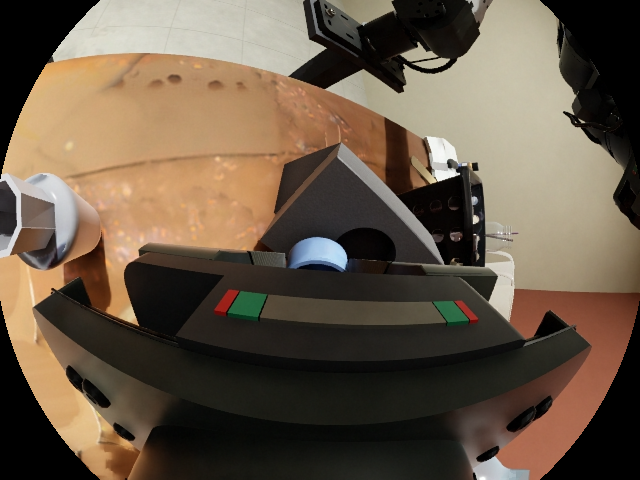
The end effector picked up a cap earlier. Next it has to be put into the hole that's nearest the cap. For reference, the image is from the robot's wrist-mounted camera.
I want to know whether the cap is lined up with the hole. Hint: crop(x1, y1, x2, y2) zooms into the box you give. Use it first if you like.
crop(190, 170, 460, 440)
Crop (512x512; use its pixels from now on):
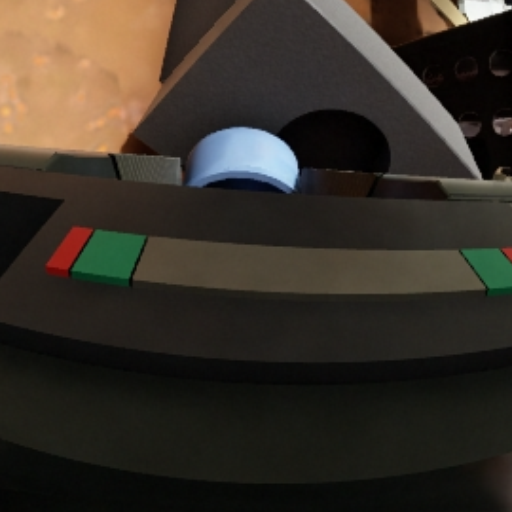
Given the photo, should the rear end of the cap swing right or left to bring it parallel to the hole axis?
left
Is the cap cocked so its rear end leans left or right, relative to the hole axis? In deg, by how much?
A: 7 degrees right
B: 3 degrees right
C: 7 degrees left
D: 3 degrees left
A
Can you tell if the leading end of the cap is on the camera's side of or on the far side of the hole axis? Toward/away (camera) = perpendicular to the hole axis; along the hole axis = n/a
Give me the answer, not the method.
far side
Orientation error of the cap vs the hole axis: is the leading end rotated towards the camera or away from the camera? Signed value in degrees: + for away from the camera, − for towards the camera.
-1
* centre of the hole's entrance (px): (329, 162)
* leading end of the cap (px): (242, 169)
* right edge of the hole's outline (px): (390, 168)
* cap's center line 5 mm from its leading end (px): (241, 181)
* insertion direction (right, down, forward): [0.14, -0.57, 0.81]
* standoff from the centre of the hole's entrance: 2 mm
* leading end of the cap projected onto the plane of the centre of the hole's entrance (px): (243, 164)
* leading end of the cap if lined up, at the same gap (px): (329, 167)
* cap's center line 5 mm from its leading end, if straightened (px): (239, 180)
